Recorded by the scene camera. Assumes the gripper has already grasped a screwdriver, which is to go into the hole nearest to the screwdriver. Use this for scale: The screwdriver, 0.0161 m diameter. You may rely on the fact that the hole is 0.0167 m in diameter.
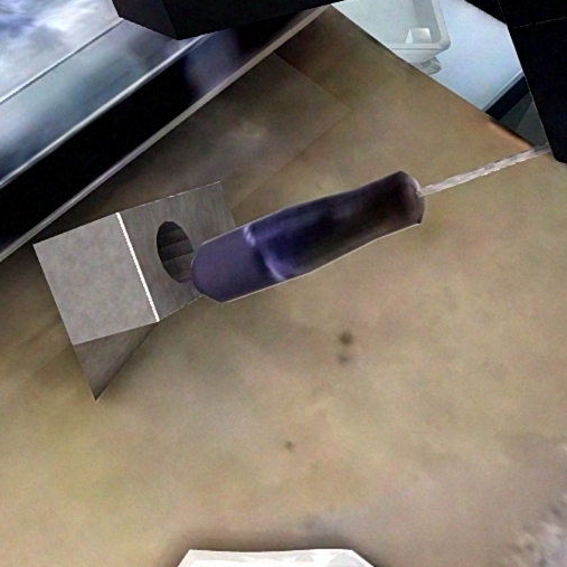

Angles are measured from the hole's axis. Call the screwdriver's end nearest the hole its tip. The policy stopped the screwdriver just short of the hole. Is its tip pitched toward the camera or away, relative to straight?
Its tip is pitched away from the camera.

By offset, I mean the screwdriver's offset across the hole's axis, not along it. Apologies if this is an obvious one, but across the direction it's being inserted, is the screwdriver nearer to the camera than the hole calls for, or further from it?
nearer

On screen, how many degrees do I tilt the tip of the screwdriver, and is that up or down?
3.4°, up

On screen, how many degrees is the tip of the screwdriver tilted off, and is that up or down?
3.4°, down

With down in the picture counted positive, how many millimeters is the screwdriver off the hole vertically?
8.1 mm

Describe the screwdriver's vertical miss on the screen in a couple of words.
Too far down
